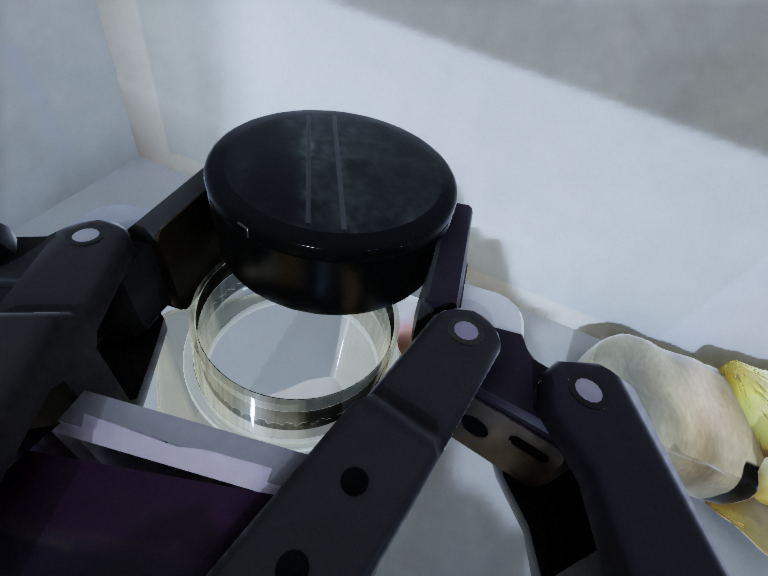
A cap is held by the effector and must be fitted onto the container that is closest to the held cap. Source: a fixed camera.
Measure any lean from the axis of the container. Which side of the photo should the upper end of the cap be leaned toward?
The right.
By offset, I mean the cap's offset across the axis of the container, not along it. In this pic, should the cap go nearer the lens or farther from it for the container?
Nearer
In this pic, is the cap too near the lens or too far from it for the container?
Too far
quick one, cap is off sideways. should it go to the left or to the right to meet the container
to the left
